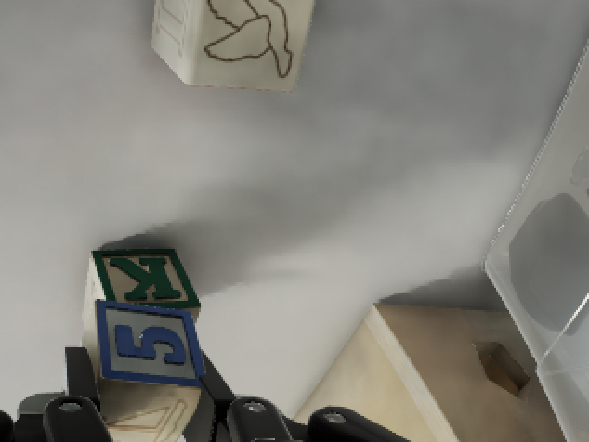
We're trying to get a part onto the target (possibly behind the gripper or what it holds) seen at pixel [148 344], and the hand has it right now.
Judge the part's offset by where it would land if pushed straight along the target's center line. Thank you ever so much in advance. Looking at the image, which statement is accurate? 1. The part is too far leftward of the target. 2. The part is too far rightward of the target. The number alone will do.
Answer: 1
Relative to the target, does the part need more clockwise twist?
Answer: No.
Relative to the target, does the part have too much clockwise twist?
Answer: Yes.
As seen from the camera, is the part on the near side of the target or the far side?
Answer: near
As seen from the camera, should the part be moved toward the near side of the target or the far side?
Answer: far
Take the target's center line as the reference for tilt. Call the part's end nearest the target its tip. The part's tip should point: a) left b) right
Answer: a
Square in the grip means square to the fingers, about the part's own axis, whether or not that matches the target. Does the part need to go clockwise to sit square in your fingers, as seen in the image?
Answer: No
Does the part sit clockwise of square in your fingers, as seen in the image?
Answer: Yes
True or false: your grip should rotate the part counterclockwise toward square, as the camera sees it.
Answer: True
